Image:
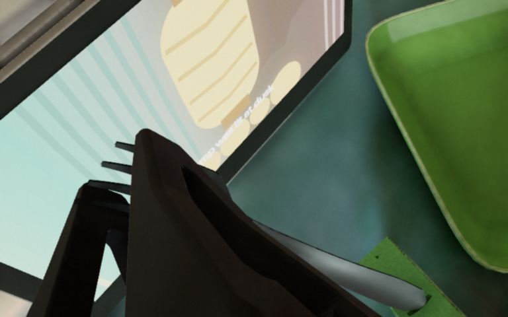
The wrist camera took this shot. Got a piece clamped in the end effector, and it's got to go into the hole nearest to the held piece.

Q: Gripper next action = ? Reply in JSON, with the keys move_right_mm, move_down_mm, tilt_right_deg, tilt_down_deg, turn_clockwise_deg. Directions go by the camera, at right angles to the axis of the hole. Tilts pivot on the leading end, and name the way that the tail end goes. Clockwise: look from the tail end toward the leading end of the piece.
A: {"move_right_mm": -5.1, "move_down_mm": -4.3, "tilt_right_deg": 9, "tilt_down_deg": -2, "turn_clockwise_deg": 0}

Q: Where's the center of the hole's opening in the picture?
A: (419, 305)

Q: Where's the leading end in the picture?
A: (422, 304)

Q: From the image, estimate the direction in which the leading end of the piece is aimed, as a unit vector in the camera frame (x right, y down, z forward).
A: [0.70, 0.40, 0.59]

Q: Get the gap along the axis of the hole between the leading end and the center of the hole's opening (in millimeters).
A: 13.5

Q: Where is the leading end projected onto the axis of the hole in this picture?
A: (410, 298)

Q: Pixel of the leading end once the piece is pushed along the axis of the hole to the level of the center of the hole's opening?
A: (431, 312)
